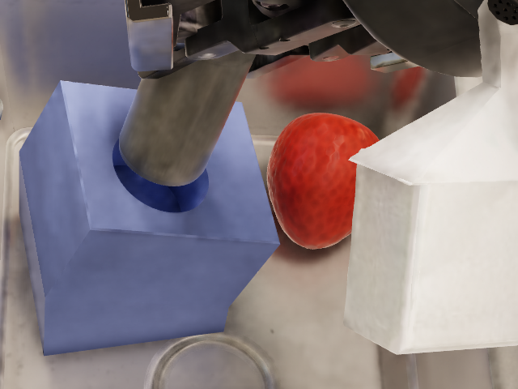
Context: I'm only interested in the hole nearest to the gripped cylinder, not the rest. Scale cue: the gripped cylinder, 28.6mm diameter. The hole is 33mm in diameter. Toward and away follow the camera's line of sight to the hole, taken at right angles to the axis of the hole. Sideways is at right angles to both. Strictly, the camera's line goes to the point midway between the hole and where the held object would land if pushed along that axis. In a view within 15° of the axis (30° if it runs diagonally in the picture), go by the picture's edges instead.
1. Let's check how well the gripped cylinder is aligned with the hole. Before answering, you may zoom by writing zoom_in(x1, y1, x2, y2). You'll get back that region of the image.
zoom_in(0, 0, 270, 270)
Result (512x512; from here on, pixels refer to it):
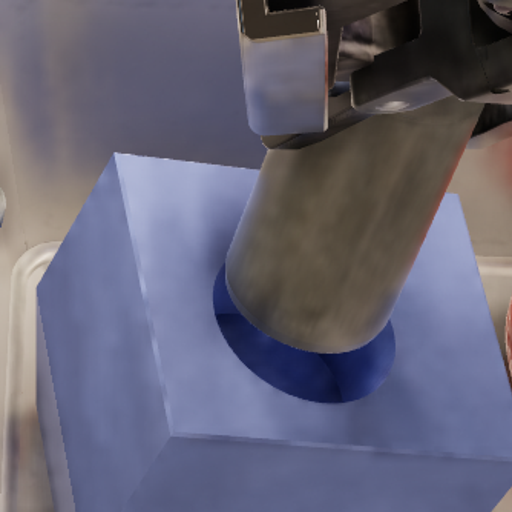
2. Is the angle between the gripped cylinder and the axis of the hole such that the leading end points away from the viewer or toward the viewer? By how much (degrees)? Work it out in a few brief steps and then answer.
If it were straight, the gripped cylinder would be seen about 45° from end-on
It's seen about 51° from end-on
Its back end leans 51 - 45 = 6° away from the viewer, so its leading end points toward the viewer
Answer: Toward, 6 degrees
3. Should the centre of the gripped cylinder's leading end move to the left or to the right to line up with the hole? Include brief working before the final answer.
Leading end at [304, 296], hole at [305, 321]
Gap along the axis ≈ 5.2 mm
Pushed straight in, it lands at [291, 314]
Its miss has a component of 14.8 px to the left
Scale that way ≈ 6.05 px/mm
Offset = 14.8 / 6.05 = 2.4 mm
Answer: Right
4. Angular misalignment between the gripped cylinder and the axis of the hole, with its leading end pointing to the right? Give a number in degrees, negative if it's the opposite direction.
9
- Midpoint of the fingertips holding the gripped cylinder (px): [359, 97]
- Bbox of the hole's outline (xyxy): [212, 241, 395, 403]
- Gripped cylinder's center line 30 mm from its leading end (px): [361, 159]
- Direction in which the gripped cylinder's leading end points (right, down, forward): [-0.34, 0.70, 0.62]
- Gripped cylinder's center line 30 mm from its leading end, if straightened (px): [379, 185]
